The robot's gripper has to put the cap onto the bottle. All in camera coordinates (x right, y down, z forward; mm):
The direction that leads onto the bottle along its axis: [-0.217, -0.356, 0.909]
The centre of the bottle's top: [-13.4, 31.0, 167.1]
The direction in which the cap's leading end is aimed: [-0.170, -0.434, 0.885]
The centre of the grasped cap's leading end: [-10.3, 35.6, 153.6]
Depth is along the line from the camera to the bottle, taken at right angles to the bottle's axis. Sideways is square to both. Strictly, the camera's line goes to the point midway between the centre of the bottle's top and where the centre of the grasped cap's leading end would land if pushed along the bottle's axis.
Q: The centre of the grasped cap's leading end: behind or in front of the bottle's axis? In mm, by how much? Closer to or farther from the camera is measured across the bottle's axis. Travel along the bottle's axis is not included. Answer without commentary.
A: 0.6 mm in front

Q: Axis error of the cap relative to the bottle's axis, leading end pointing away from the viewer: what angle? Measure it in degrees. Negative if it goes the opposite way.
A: -4

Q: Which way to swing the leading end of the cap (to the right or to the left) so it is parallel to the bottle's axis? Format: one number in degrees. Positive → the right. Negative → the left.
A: -4
